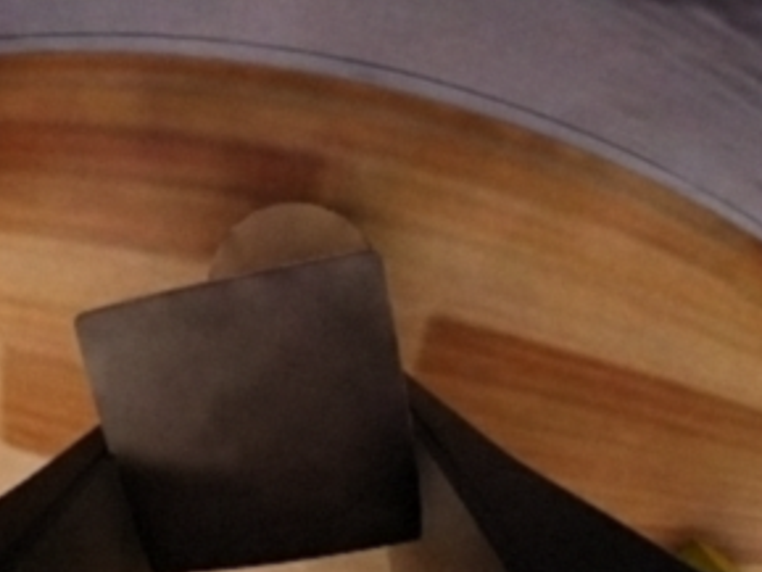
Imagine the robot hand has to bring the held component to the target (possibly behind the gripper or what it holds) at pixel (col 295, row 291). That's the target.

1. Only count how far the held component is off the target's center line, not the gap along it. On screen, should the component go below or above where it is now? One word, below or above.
above

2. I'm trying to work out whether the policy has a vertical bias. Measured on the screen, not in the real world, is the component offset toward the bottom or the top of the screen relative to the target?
Bottom

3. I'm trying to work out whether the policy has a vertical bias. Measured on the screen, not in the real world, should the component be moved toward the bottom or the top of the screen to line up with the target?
Top

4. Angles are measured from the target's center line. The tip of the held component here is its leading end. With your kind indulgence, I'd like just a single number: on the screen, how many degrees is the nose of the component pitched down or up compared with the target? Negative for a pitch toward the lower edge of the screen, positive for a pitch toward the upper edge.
-4.5°

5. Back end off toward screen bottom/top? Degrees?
Toward screen top, 4.5°

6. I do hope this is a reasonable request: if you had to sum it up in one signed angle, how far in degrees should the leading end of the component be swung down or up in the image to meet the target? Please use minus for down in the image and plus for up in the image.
+4.5°

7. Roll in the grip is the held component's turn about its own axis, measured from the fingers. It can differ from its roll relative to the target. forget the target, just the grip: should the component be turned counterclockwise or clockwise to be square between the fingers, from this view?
clockwise

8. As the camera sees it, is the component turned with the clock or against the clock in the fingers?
against

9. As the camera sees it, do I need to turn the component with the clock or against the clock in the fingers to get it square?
with

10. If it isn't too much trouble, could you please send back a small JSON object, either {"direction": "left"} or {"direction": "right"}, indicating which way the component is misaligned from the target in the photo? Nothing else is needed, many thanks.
{"direction": "left"}

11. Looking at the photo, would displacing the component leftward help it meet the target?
No
